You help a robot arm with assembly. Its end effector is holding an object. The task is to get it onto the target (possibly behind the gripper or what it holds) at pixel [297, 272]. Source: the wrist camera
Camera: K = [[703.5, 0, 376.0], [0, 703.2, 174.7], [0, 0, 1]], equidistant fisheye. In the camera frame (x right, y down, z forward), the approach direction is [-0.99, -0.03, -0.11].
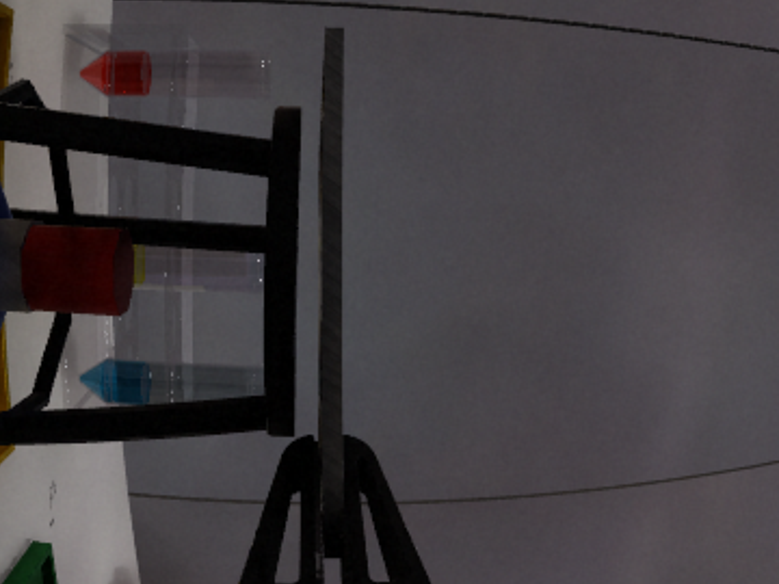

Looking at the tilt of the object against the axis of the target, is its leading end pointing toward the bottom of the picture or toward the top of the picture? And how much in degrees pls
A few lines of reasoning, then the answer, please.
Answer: Leading end at [319, 297]
10 mm back along its center line: [351, 297]
If it were straight, that would be at [351, 298]
The difference has a component of 0.4 px toward the top of the picture
At about 3.17 px/mm, that's 0.4 / 3.17 = 0.1 mm
Its rear end leans asin(0.1 / 10) = 1° that way, so its leading end points toward the bottom of the picture
=> 1° down
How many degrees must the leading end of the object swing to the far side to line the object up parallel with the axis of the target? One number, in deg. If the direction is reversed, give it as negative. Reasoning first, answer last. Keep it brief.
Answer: If it were straight, the object would be seen about 92° from end-on
It's seen about 91° from end-on
Its rear end leans 92 - 91 = 1° to the near side, so its leading end points to the far side
=> -1
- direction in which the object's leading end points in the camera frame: [-1.00, -0.01, -0.09]
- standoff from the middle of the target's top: 7.1 mm
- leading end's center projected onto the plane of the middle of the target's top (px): [296, 297]
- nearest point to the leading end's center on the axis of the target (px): [322, 272]
